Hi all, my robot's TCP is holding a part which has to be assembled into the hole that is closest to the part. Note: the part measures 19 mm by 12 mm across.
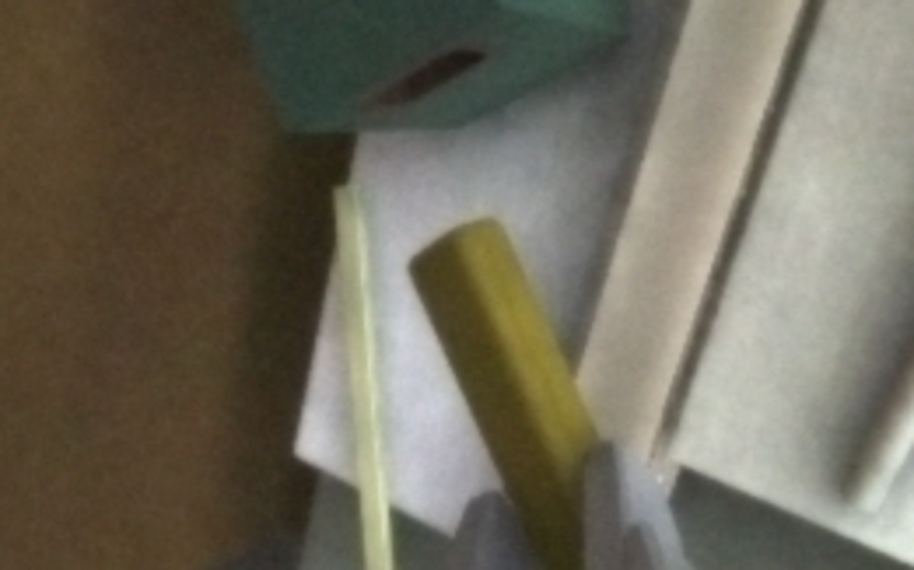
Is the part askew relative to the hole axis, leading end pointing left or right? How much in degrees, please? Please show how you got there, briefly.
Leading end at [448, 236]
50 mm back along its center line: [564, 491]
If it were straight, that would be at [553, 492]
The difference has a component of 10.9 px right
At about 5.59 px/mm, that's 10.9 / 5.59 = 1.9 mm
Its back end leans asin(1.9 / 50) = 2° that way, so its leading end points left
=> left, 2 degrees
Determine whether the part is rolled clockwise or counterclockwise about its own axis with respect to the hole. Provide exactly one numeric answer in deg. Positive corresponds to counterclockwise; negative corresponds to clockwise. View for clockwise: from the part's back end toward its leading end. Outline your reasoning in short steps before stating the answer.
Across its leading end, its midline runs from [425, 243] to [471, 230]
Matched to the hole, that would run from [433, 239] to [463, 234]
So it's rolled about 20° counterclockwise
=> 20
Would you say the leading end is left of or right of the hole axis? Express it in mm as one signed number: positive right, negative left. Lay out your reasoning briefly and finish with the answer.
Leading end at [448, 236], hole at [426, 79]
Gap along the axis ≈ 30.5 mm
Pushed straight in, it lands at [385, 81]
Its miss has a component of 38.9 px left
Scale that way ≈ 5.36 px/mm
Offset = 38.9 / 5.36 = 7.3 mm
=> -7.3
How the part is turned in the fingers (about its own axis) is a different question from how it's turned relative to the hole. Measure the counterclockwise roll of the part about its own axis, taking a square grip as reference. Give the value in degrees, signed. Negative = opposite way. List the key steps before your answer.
Across its leading end, its midline runs from [425, 243] to [471, 230]
Square in the fingers, that would run from [434, 238] to [462, 235]
So it's rolled about 23° counterclockwise
=> 23
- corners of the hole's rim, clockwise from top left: [358, 105], [454, 48], [494, 54], [402, 106]
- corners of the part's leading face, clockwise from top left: [399, 262], [454, 223], [500, 210], [444, 248]
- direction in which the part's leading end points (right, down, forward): [-0.41, -0.91, 0.07]
